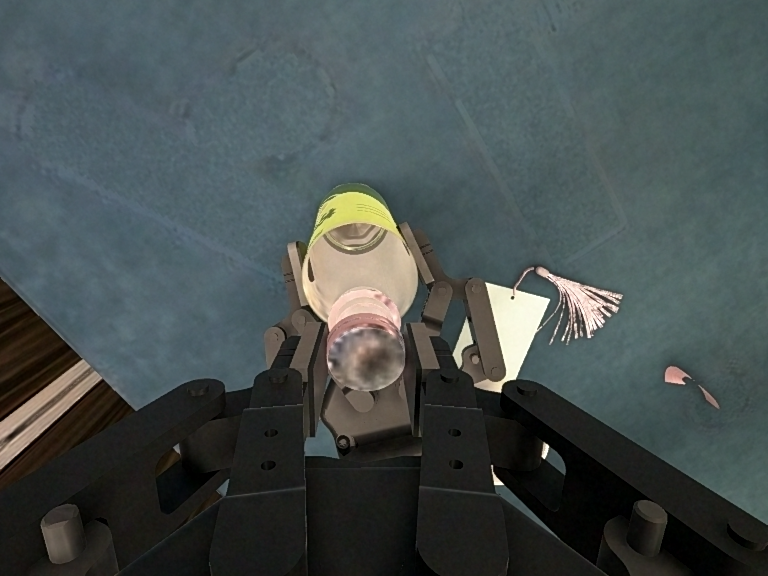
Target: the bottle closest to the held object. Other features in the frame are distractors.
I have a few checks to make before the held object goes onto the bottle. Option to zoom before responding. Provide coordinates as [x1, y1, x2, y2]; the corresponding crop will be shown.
[280, 260, 440, 420]
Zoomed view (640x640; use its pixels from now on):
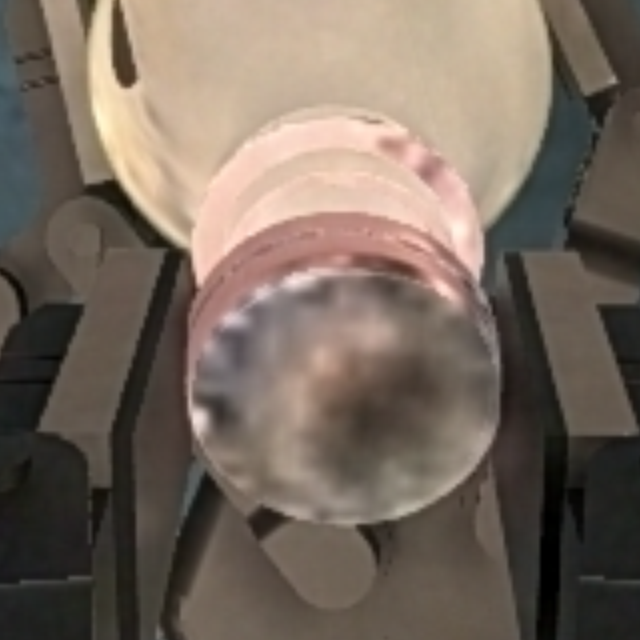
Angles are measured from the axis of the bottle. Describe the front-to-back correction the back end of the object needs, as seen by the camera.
Leaning toward the camera
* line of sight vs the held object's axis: 32 degrees
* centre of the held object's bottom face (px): (341, 348)
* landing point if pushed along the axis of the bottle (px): (345, 249)
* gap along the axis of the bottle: 22.3 mm
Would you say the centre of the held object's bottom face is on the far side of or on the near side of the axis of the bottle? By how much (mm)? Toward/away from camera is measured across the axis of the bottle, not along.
near side, 3.9 mm
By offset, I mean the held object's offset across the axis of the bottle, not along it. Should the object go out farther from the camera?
Yes
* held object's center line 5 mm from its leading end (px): (340, 378)
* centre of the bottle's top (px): (340, 283)
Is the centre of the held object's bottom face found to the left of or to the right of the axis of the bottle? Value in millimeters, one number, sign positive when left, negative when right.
-0.3
